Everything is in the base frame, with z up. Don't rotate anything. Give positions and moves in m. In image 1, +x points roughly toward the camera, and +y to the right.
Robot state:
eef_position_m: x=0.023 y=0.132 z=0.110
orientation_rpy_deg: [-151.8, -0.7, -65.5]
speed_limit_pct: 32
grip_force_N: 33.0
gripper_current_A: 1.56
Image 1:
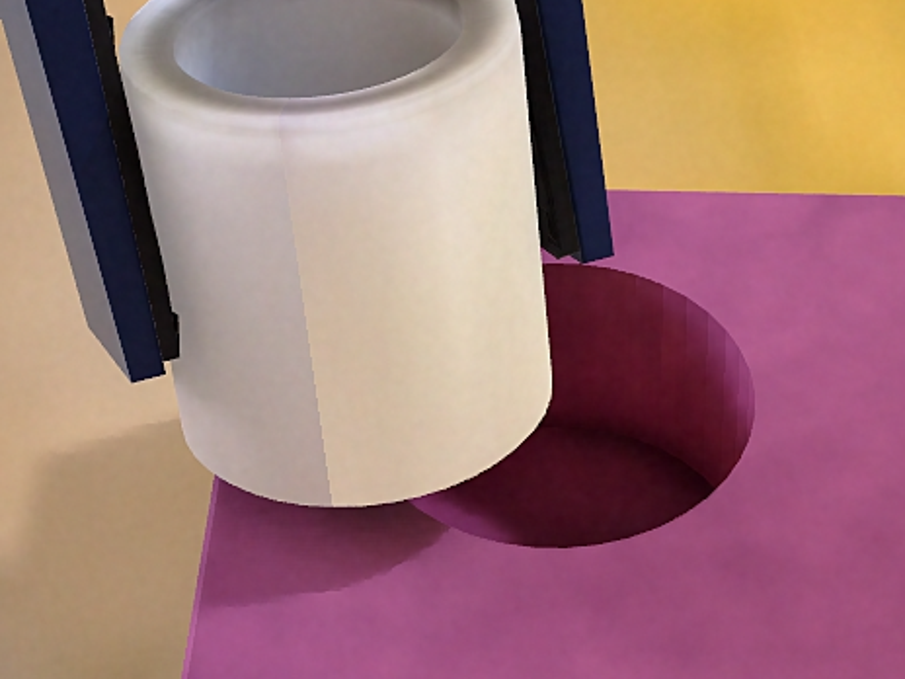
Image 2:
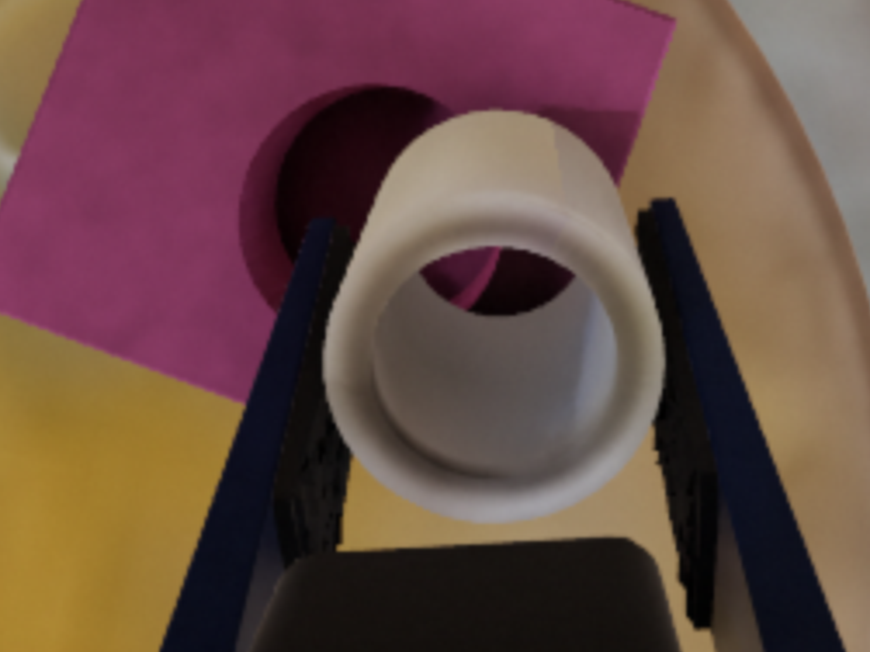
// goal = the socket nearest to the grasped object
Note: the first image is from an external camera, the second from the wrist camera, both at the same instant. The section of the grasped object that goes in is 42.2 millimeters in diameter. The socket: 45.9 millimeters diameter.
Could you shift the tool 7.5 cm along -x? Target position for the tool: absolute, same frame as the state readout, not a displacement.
x=-0.052 y=0.132 z=0.110
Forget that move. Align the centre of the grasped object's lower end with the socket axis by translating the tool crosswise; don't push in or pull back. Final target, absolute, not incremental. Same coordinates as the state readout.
x=0.017 y=0.153 z=0.110
